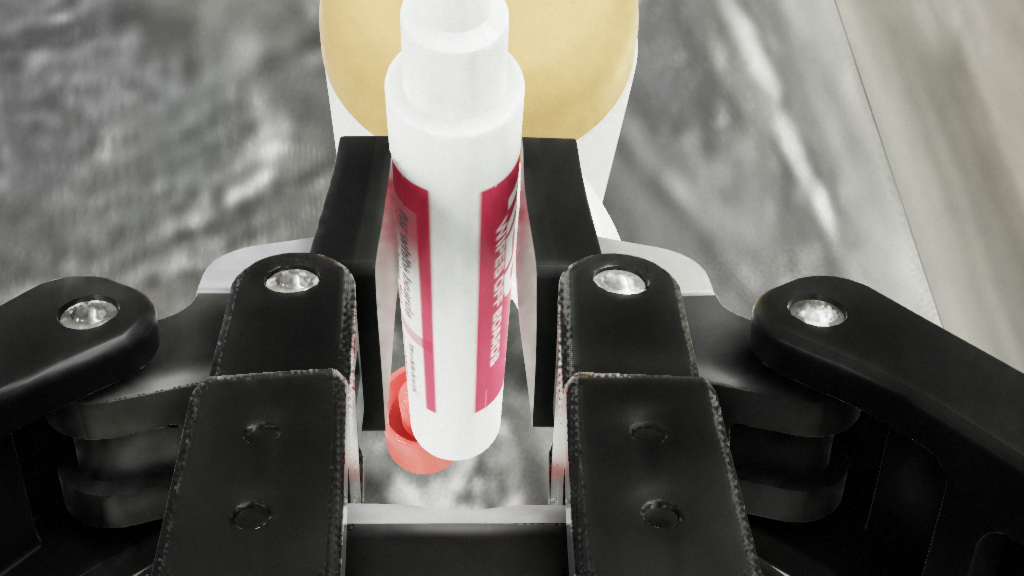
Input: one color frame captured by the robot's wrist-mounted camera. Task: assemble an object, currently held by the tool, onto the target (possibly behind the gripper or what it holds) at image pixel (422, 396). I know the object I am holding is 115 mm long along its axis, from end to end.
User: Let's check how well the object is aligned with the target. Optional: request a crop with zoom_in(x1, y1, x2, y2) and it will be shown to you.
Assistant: zoom_in(300, 316, 560, 576)
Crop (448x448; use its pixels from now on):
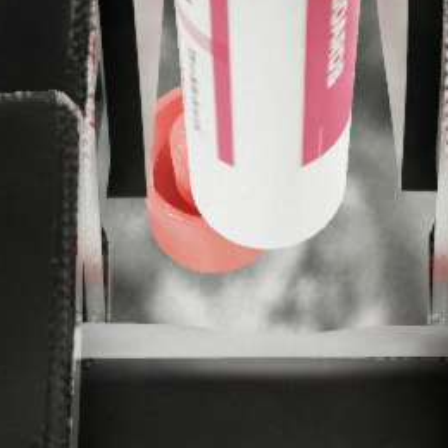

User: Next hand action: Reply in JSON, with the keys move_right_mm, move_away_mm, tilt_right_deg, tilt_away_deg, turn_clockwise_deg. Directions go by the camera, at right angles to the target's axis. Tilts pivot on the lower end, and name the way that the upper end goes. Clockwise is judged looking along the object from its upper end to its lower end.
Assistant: {"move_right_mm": -6.4, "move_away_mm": 9.5, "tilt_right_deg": 0, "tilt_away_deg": -7, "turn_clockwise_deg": 0}

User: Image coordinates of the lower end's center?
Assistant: x=268, y=180

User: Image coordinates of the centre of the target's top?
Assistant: x=210, y=138

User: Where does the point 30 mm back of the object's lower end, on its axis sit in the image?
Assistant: x=267, y=43

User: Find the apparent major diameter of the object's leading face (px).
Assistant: 155 px

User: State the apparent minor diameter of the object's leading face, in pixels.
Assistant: 139 px

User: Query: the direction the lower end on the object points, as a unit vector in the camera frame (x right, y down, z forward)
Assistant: [-0.04, 0.54, 0.84]

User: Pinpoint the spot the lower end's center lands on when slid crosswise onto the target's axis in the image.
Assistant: x=208, y=101

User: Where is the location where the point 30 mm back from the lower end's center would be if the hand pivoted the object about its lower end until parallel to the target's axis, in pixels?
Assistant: x=270, y=79

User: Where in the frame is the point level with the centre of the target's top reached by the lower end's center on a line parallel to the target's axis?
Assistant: x=267, y=214
